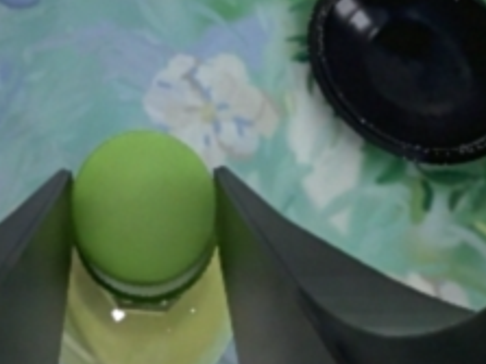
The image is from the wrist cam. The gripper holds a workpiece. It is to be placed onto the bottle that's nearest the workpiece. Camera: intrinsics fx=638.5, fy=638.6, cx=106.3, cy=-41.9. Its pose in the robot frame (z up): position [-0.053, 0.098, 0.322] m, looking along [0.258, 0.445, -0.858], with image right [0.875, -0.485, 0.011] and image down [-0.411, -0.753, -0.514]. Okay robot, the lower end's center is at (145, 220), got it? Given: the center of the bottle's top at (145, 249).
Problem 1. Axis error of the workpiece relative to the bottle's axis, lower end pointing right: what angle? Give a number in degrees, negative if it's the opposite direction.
4
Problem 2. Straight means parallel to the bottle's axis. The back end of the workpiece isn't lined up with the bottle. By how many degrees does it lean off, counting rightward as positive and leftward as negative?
-4°
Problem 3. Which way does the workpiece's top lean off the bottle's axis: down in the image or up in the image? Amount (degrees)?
Up, 1°
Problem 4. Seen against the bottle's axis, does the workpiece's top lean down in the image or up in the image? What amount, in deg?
Up, 1°
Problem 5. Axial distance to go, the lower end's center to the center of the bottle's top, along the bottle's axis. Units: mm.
Can't tell exactly from nearly end-on: roughly 0 to 13 mm. A look from the side would help.
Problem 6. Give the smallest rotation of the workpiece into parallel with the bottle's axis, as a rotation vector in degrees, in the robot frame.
[3, 3, 0]
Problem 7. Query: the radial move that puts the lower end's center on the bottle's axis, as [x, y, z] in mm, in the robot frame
[-1.9, -4.6, 0.0]
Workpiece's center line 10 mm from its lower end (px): (144, 211)
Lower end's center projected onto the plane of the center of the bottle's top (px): (142, 226)
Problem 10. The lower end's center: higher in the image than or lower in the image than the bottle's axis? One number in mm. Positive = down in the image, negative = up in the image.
-4.9
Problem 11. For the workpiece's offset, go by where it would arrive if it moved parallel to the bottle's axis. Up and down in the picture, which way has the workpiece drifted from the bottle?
Up
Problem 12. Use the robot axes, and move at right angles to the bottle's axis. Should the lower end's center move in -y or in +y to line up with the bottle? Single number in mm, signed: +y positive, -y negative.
-4.6
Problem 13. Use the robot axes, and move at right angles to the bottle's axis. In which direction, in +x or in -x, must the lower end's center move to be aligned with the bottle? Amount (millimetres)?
-x, 1.9 mm
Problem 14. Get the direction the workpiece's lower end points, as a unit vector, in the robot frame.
[0.06, -0.05, -1.00]
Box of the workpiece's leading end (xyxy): [72, 145, 219, 304]
